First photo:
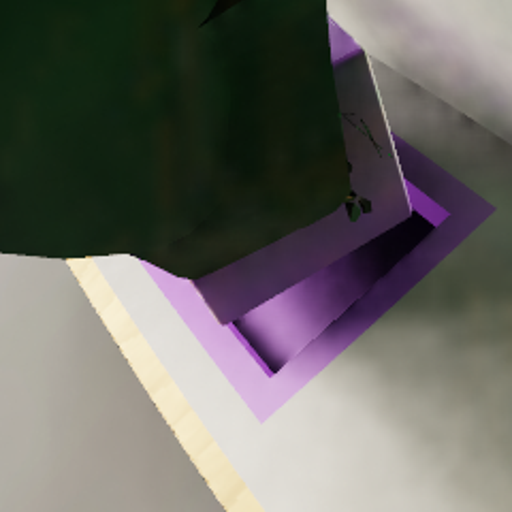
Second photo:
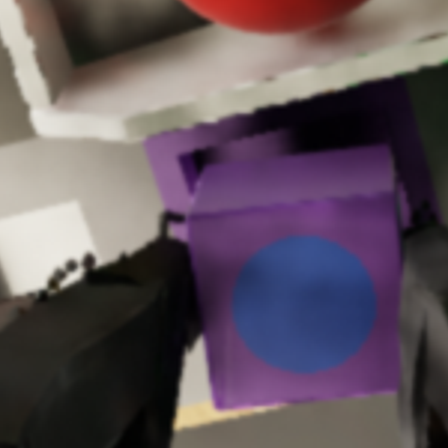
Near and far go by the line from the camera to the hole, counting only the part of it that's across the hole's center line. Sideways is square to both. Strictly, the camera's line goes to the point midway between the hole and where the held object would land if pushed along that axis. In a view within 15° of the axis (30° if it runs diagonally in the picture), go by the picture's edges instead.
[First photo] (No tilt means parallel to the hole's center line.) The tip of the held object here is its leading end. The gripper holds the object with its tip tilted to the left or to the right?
The tip is tilted to the left.
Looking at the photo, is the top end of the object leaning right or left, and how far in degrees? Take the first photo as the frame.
Right, 8°
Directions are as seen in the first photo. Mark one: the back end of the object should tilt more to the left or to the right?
left
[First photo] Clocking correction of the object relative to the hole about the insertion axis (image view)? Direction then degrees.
CCW 7 deg
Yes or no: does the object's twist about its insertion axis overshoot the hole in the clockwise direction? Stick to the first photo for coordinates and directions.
Yes
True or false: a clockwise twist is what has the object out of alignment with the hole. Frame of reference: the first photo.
True
